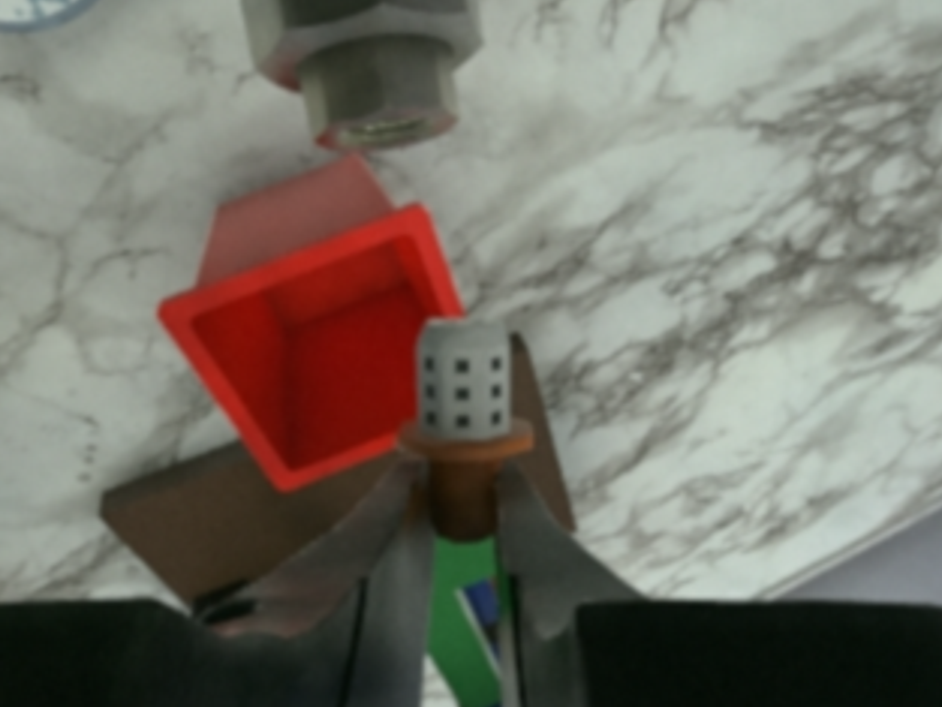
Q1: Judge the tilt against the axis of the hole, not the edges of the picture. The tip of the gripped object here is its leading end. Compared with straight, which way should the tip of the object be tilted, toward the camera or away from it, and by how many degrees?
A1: Away from the camera, 5°
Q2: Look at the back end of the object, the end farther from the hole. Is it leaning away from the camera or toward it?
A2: Away
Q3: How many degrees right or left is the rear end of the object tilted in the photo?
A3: 10° left.
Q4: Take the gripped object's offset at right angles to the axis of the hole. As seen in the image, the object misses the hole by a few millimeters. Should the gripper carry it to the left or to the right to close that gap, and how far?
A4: To the left, 7.3 mm
